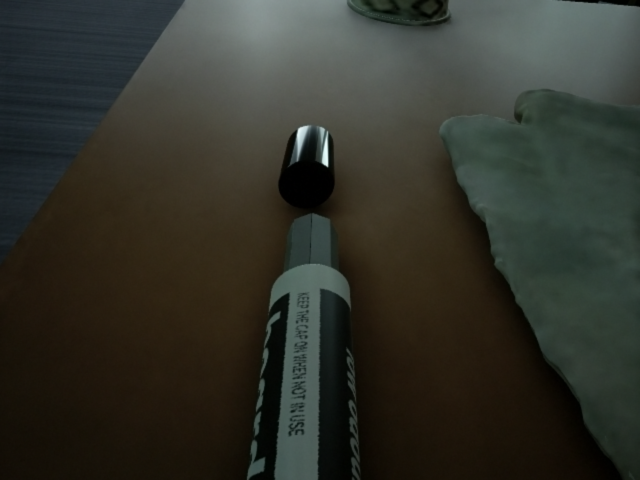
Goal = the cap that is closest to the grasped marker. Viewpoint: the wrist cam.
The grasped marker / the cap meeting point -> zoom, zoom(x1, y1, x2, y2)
zoom(200, 160, 450, 410)
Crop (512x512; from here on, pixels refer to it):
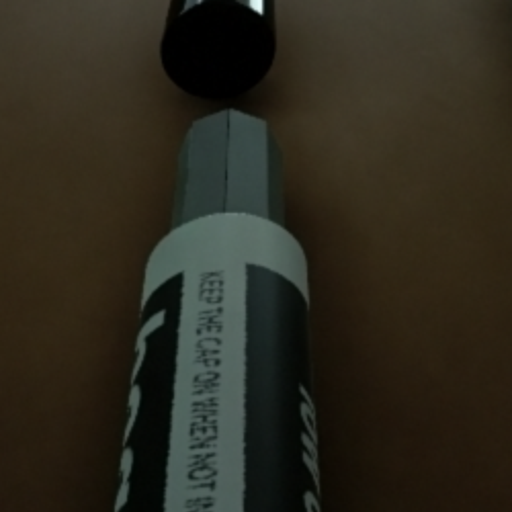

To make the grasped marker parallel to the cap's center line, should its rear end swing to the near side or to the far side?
far side

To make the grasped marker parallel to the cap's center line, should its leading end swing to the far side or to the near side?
near side

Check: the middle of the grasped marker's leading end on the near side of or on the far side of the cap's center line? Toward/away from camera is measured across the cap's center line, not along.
far side

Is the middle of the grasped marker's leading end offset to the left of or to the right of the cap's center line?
right

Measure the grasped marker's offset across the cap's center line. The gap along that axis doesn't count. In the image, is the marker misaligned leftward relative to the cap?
No

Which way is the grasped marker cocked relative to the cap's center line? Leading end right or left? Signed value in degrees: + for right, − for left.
-1

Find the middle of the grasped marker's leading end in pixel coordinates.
(230, 152)

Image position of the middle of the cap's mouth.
(217, 52)

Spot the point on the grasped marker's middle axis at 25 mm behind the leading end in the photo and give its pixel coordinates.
(226, 275)

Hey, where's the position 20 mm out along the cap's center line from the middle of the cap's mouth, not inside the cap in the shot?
(209, 135)

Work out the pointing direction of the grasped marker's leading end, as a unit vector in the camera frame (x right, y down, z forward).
[0.01, -0.57, 0.82]

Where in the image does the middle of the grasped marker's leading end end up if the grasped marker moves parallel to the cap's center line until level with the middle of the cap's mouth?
(237, 64)

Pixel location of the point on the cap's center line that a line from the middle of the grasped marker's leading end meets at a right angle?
(208, 140)
